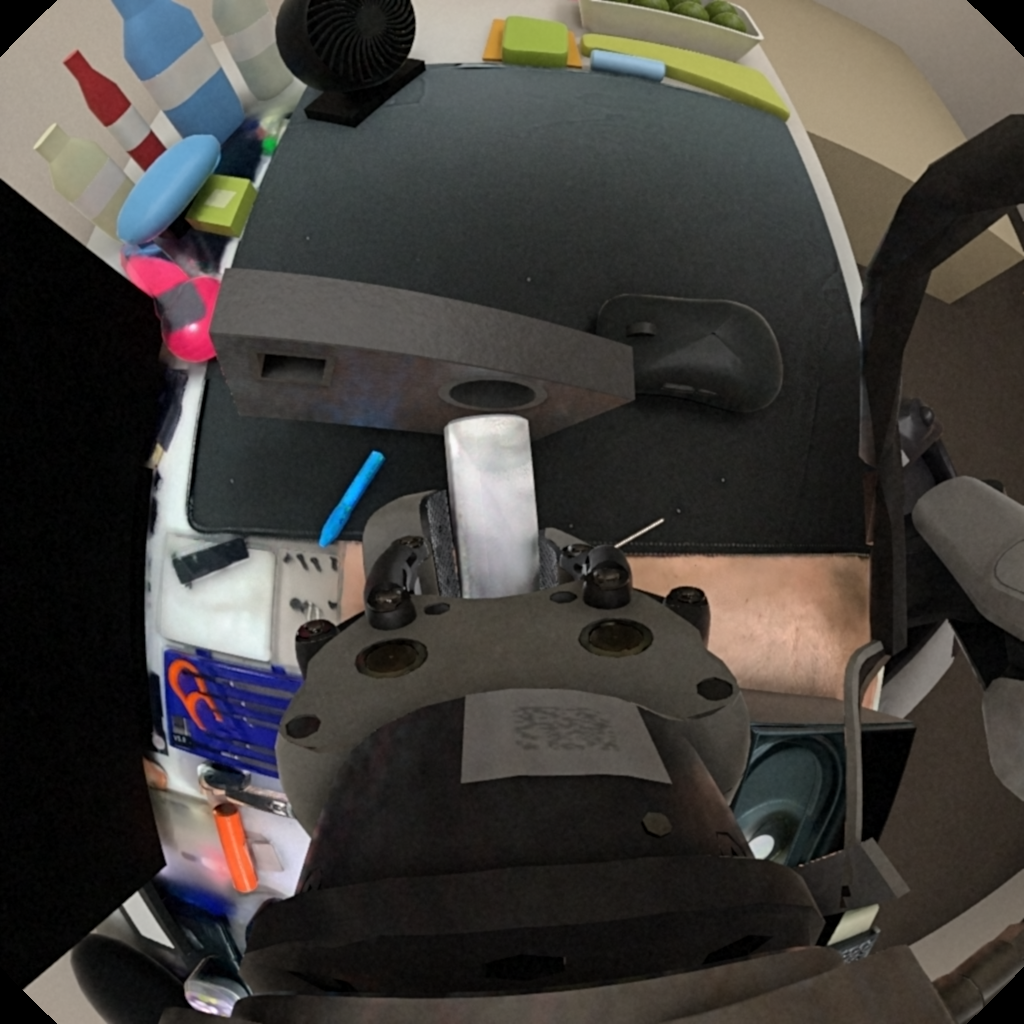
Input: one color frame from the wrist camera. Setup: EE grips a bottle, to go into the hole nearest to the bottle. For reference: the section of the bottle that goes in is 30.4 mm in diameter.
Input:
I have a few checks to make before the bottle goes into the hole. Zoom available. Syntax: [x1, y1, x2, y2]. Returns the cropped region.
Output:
[360, 340, 660, 640]
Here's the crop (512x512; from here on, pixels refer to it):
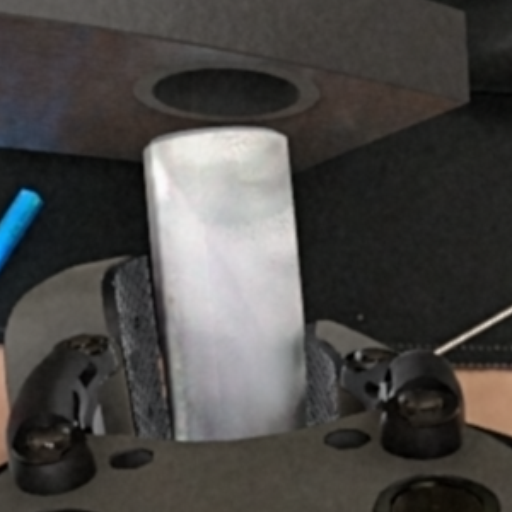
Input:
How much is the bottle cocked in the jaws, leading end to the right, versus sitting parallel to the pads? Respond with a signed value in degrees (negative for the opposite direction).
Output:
1
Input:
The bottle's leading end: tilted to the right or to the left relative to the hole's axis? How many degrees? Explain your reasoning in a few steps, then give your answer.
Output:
Leading end at (213, 135)
50 mm back along its center line: (234, 368)
If it were straight, that would be at (206, 370)
The difference has a component of 27.7 px to the right
At about 4.78 px/mm, that's 27.7 / 4.78 = 5.8 mm
Its rear end leans asin(5.8 / 50) = 7° that way, so its leading end points to the left
Answer: left, 7°
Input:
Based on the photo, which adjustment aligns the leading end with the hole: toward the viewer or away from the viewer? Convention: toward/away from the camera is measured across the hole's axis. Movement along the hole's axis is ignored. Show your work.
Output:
Leading end at (213, 135), hole at (226, 94)
Gap along the axis ≈ 8.7 mm
Pushed straight in, it lands at (215, 96)
Its miss has a component of 2.7 px away from the viewer
Scale that way ≈ 1.49 px/mm
Offset = 2.7 / 1.49 = 1.8 mm
Answer: toward
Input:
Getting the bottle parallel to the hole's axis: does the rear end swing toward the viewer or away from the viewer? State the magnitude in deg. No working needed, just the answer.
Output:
toward, 6°
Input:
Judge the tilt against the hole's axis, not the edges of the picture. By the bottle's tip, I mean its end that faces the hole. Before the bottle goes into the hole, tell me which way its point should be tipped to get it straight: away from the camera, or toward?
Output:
Away
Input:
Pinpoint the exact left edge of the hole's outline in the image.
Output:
(151, 92)
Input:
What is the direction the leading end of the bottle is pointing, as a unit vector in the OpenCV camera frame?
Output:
[-0.09, -1.00, -0.02]
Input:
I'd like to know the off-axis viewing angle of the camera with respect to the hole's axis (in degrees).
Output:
71°
